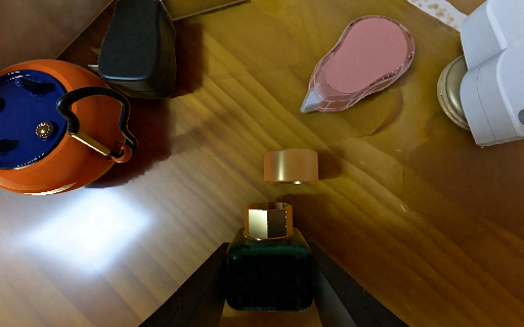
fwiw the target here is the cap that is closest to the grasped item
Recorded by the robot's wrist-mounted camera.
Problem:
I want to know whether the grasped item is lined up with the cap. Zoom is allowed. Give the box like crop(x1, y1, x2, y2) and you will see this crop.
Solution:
crop(160, 147, 340, 327)
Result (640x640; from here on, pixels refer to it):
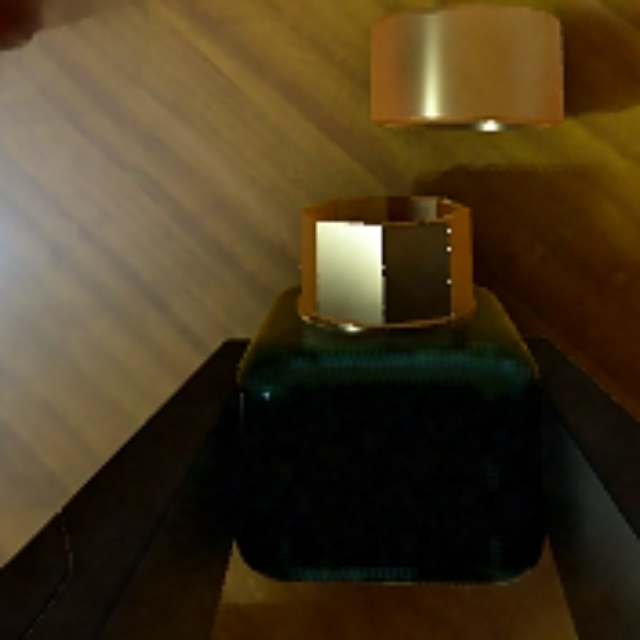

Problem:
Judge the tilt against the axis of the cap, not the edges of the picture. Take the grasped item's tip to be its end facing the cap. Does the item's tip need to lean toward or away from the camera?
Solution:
It needs to lean away from the camera.

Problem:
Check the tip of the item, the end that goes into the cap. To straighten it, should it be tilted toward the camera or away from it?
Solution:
Away from it
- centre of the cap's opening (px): (465,126)
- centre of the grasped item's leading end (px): (384,206)
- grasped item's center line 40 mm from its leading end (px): (387,484)
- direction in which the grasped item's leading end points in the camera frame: [-0.01, -1.00, 0.08]
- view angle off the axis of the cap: 87.4°
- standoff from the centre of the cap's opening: 12 mm
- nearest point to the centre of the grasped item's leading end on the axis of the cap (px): (466,205)
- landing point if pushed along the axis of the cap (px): (385,123)
